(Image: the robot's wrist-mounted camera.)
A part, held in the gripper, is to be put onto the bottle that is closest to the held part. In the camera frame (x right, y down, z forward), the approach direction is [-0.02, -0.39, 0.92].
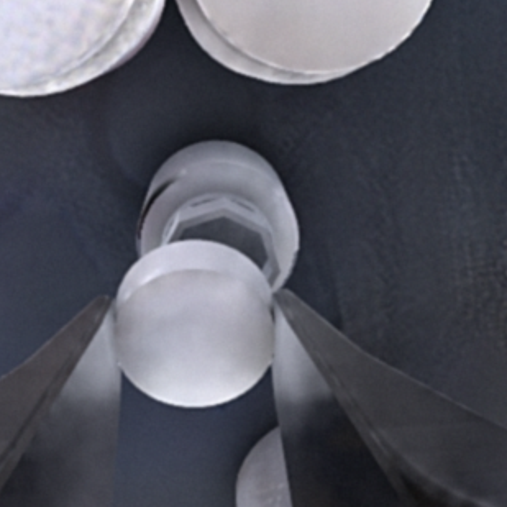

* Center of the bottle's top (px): [219, 267]

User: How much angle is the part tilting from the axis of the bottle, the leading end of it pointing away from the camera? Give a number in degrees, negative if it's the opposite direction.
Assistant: -8

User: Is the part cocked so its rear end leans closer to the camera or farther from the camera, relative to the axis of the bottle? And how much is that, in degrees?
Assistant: 8° farther
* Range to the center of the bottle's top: 13.5 cm
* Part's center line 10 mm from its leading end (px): [195, 339]
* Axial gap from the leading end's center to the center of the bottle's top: 0.69 cm
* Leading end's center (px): [194, 307]

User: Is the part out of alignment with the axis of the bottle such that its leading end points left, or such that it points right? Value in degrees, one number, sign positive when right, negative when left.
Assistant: 0

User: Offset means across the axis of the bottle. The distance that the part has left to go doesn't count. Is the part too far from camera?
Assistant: Yes

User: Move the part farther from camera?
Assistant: No
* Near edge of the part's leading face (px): [191, 236]
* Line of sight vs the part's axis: 31°
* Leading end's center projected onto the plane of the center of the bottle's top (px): [194, 293]
